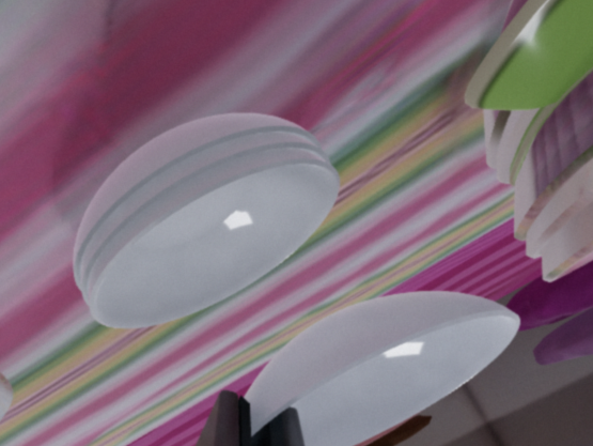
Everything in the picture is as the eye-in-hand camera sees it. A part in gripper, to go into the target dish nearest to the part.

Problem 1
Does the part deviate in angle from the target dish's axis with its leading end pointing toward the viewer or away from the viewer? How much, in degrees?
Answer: 13° away
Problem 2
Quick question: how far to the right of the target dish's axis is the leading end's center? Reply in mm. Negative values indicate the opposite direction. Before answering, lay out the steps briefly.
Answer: Leading end at [334, 344], target dish at [218, 257]
Gap along the axis ≈ 38.2 mm
Pushed straight in, it lands at [266, 226]
Its miss has a component of 57.3 px to the right
Scale that way ≈ 3.59 px/mm
Offset = 57.3 / 3.59 = 16.0 mm
Answer: 16.0
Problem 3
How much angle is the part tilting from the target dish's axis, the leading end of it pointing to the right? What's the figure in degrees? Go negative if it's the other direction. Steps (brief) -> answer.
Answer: Leading end at [334, 344]
10 mm back along its center line: [352, 376]
If it were straight, that would be at [353, 377]
The difference has a component of 0.8 px to the left
At about 3.9 px/mm, that's 0.8 / 3.9 = 0.2 mm
Its tail end leans asin(0.2 / 10) = 1° that way, so its leading end points to the right
Answer: 1
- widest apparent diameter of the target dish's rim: 269 px
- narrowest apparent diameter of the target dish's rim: 97 px
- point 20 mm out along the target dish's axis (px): [251, 317]
